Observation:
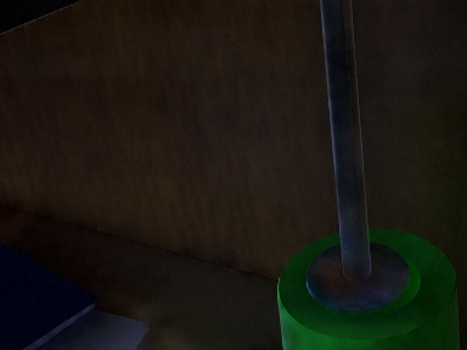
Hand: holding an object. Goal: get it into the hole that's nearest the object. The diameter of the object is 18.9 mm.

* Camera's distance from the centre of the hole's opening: 40.6 cm
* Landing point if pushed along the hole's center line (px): (358, 287)
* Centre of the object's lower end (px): (358, 280)
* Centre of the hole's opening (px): (366, 282)

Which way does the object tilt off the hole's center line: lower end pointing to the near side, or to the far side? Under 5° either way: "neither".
neither

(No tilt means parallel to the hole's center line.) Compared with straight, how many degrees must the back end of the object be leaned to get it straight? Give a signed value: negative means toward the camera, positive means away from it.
+1.6°
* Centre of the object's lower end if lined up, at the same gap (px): (365, 275)
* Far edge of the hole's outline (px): (363, 248)

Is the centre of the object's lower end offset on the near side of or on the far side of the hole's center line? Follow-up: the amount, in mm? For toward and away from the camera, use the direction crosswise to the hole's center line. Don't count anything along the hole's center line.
Near side, 1.4 mm
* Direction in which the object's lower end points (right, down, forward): [0.10, 0.77, 0.63]
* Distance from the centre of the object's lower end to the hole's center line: 2.1 mm
